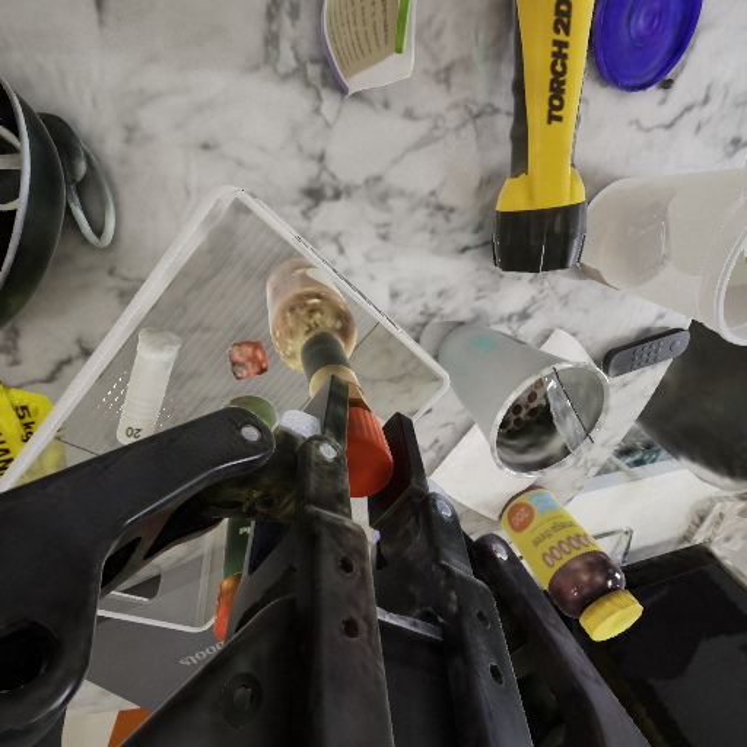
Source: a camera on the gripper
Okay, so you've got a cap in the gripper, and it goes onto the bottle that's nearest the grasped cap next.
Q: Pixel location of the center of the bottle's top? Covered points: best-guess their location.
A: (346, 418)
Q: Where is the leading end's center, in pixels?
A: (350, 434)
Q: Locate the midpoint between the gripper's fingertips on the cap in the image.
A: (357, 415)
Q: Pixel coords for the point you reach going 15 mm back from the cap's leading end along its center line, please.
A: (353, 461)
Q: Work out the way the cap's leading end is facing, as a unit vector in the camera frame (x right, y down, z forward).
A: [-0.12, -0.42, 0.90]
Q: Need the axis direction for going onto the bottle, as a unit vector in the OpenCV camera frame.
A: [-0.27, -0.46, 0.85]
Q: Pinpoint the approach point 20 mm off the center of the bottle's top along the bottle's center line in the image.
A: (359, 453)
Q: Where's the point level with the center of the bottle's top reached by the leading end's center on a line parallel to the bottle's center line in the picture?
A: (346, 422)
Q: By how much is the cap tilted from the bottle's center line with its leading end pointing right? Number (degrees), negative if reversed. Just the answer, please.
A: +8
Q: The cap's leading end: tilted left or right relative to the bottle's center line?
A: right
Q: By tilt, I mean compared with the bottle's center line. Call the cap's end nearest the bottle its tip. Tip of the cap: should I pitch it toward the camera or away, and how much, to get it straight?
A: Toward, 6°
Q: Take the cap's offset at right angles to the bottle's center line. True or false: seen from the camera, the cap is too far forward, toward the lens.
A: False
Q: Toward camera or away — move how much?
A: 2.0 mm toward the camera.
